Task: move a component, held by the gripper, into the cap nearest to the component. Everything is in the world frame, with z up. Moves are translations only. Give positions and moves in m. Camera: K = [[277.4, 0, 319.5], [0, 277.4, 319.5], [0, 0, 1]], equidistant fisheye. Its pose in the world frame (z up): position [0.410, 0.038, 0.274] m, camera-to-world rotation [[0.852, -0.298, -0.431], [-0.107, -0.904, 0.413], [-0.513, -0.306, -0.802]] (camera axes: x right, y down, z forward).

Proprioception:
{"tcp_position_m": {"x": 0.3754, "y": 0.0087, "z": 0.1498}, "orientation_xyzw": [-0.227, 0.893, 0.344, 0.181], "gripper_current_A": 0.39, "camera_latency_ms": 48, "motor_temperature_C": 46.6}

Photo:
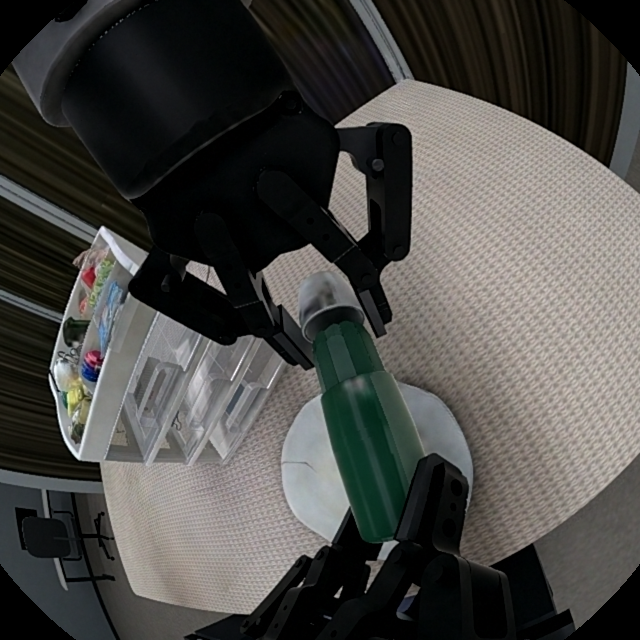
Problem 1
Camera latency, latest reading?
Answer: 48 ms

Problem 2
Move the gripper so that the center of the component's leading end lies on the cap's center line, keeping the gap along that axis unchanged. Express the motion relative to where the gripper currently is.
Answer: {"x": -0.0027, "y": -0.0015, "z": -0.0070}
